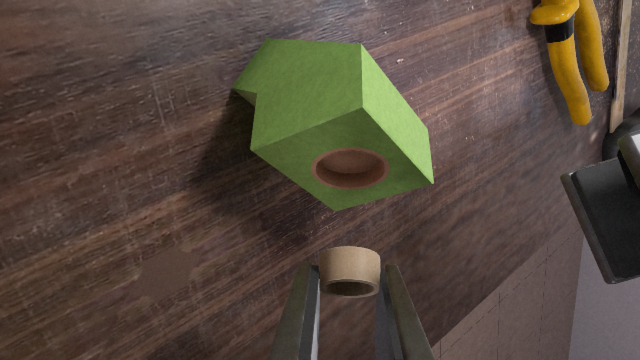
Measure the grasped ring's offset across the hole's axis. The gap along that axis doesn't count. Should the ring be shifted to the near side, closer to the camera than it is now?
Yes
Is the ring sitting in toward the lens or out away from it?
out
